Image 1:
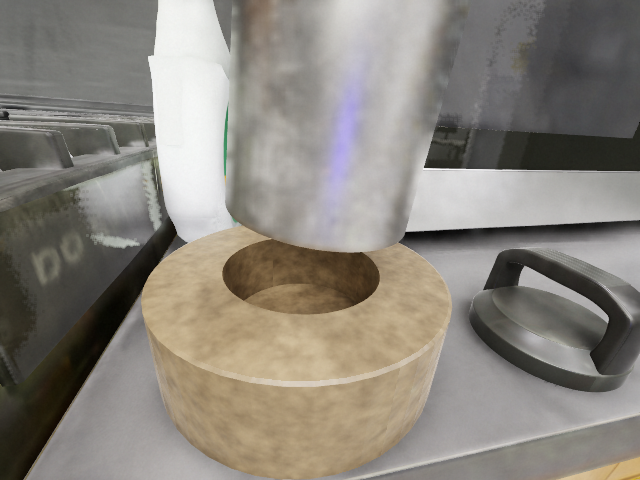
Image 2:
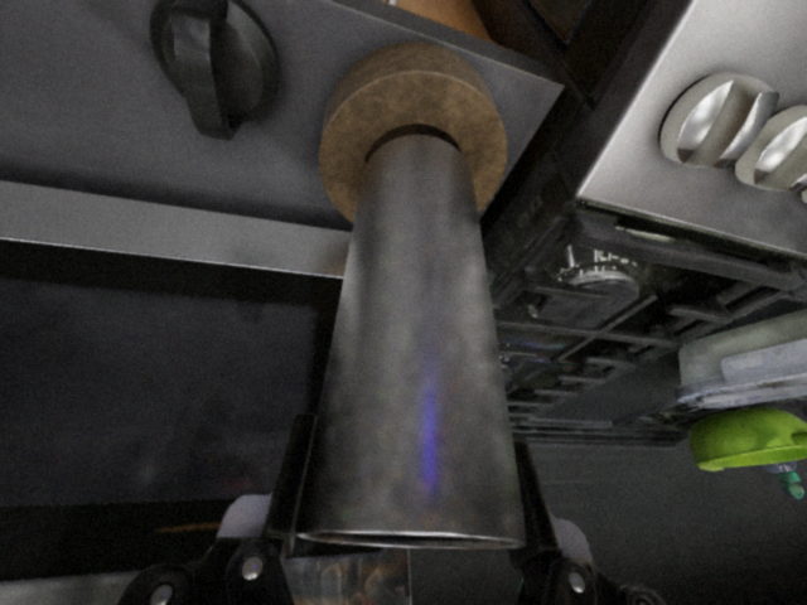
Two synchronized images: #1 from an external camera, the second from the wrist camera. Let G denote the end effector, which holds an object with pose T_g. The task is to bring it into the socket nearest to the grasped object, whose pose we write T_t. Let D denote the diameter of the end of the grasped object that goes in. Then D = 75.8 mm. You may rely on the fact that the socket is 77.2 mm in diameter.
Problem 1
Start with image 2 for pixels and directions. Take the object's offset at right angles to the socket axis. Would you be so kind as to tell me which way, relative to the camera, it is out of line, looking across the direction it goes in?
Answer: Toward the camera

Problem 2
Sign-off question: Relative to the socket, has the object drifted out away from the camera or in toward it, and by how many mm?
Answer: In toward the camera, 10.2 mm

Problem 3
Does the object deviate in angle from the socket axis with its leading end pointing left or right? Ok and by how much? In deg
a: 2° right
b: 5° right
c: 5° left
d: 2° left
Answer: b

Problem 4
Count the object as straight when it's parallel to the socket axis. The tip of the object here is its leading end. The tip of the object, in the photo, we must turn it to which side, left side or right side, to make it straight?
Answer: left

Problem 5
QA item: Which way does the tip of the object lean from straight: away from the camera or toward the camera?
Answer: The tip leans 4° away from the camera.
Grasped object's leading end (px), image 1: (316, 215)
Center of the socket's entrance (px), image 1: (302, 266)
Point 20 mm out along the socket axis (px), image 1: (304, 228)
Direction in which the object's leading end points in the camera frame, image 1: [-0.16, 0.91, 0.38]
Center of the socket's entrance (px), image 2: (413, 174)
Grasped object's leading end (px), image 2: (416, 188)
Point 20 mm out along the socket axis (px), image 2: (415, 191)
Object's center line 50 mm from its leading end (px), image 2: (415, 238)
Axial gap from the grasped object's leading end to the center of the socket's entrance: 29.9 mm
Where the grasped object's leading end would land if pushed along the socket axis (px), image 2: (413, 162)
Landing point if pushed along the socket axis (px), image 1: (313, 275)

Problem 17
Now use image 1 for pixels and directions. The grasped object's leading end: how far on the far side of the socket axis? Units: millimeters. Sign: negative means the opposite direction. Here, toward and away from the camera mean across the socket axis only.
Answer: -8.8

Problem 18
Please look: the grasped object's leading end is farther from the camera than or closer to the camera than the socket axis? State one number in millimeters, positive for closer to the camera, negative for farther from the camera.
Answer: 8.8
